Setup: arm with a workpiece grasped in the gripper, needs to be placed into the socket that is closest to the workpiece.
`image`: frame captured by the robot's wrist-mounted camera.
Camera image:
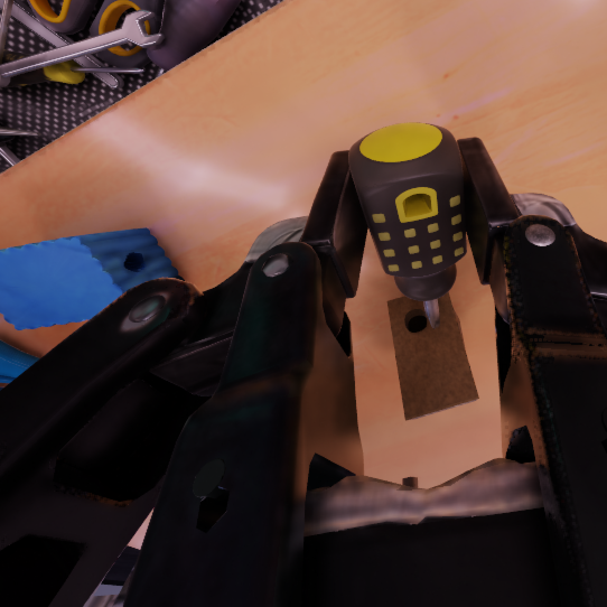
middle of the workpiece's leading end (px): [435, 326]
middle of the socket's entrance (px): [416, 320]
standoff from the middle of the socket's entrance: 10 mm
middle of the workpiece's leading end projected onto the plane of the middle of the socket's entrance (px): [436, 331]
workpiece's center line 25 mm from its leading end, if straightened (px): [431, 311]
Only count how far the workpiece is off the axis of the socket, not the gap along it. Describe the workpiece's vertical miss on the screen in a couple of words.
Too far down
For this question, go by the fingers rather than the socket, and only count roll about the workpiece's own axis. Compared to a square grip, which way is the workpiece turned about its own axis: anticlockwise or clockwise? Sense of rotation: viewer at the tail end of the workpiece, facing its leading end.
anticlockwise
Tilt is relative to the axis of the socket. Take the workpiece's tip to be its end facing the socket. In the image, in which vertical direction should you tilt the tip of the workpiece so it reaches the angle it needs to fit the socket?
Up
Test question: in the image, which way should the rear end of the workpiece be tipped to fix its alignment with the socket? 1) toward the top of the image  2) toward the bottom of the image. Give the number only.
2
